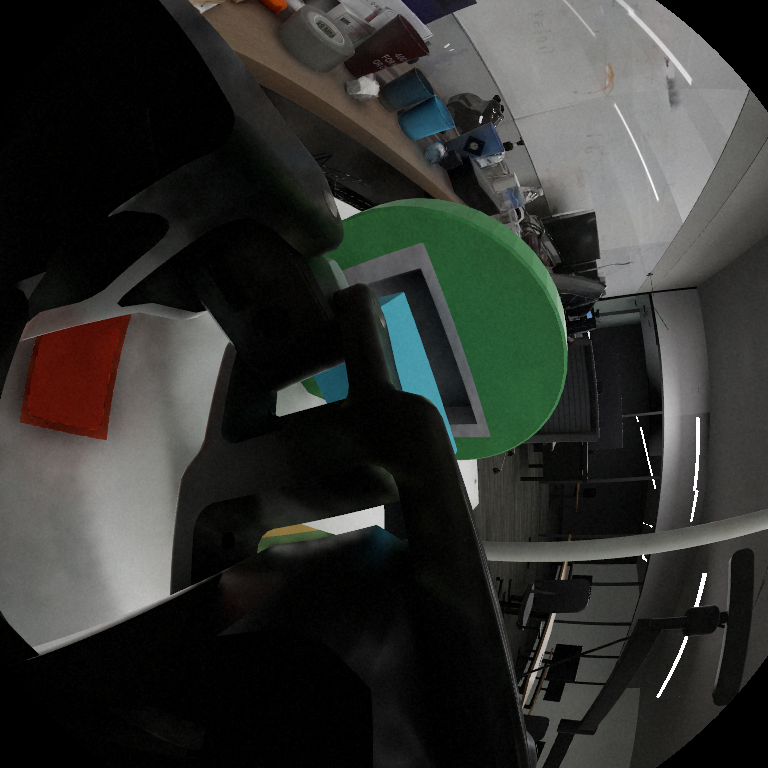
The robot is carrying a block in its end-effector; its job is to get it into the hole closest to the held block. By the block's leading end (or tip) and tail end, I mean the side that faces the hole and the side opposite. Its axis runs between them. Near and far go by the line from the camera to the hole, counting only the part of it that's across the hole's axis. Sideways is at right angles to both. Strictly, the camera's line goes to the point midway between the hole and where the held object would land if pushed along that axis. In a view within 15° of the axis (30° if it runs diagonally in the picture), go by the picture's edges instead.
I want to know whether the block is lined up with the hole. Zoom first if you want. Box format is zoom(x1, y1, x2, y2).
zoom(230, 250, 560, 580)
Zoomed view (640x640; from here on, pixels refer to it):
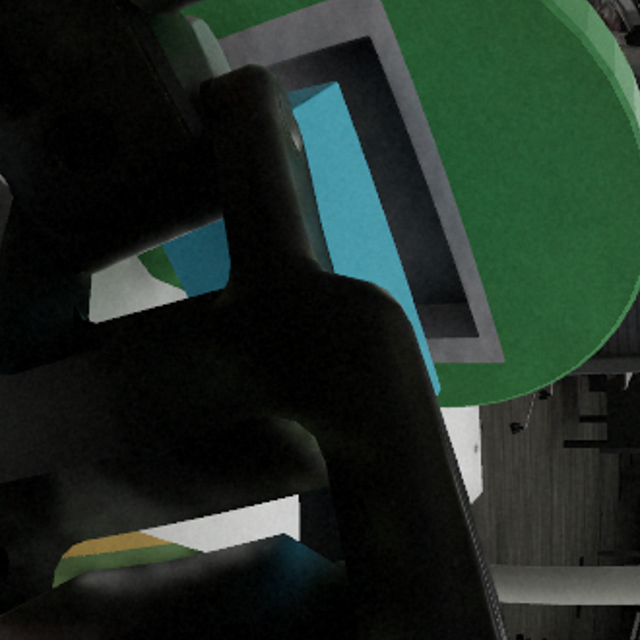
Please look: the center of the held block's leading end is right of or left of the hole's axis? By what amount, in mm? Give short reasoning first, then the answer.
Leading end at [326, 254], hole at [350, 215]
Gap along the axis ≈ 13.0 mm
Pushed straight in, it lands at [351, 215]
Its miss has a component of 1.2 px right
Scale that way ≈ 4.9 px/mm
Offset = 1.2 / 4.9 = 0.2 mm
=> 0.2 mm right
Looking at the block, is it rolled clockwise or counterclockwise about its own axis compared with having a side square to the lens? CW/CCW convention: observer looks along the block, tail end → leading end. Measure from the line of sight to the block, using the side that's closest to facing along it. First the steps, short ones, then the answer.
Across its leading end, its midline runs from [264, 97] to [376, 381]
Square to the camera, that would run from [210, 138] to [442, 370]
So it's rolled about 33° clockwise
=> clockwise
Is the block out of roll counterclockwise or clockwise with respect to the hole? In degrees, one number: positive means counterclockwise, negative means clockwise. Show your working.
Across its leading end, its midline runs from [264, 97] to [376, 381]
Matched to the hole, that would run from [264, 97] to [375, 381]
So it's rolled about 0°
=> 0
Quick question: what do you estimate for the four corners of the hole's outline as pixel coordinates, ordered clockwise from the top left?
[207, 85], [369, 35], [479, 337], [336, 339]
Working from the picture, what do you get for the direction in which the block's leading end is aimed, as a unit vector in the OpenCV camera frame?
[0.55, -0.53, 0.64]
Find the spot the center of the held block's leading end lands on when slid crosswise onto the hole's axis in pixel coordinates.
[325, 253]
